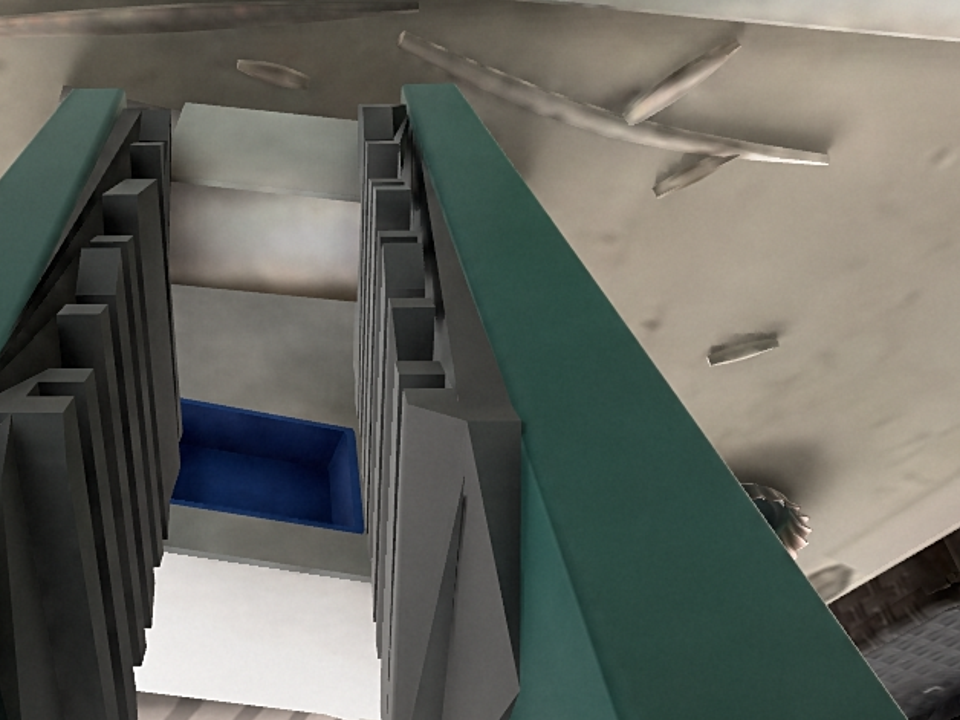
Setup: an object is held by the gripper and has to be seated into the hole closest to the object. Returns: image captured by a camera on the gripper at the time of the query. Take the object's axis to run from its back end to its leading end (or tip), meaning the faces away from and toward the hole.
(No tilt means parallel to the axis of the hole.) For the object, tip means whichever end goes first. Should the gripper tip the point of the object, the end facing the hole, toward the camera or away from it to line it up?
Toward the camera
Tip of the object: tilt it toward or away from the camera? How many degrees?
Toward, 5°
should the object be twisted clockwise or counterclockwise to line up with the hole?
counterclockwise
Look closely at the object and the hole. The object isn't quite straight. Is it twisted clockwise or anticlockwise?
clockwise
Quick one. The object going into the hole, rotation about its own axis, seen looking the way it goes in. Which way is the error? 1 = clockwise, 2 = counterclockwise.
1
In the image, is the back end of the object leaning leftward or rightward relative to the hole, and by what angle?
Leftward, 14°
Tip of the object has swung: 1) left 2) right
2
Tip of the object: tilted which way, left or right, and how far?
14° to the right
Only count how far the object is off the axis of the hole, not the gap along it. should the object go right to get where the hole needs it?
yes
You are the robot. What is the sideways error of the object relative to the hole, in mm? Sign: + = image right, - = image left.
-5.0 mm
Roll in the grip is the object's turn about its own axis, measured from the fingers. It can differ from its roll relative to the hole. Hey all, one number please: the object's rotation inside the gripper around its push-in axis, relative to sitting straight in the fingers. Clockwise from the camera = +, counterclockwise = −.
8°
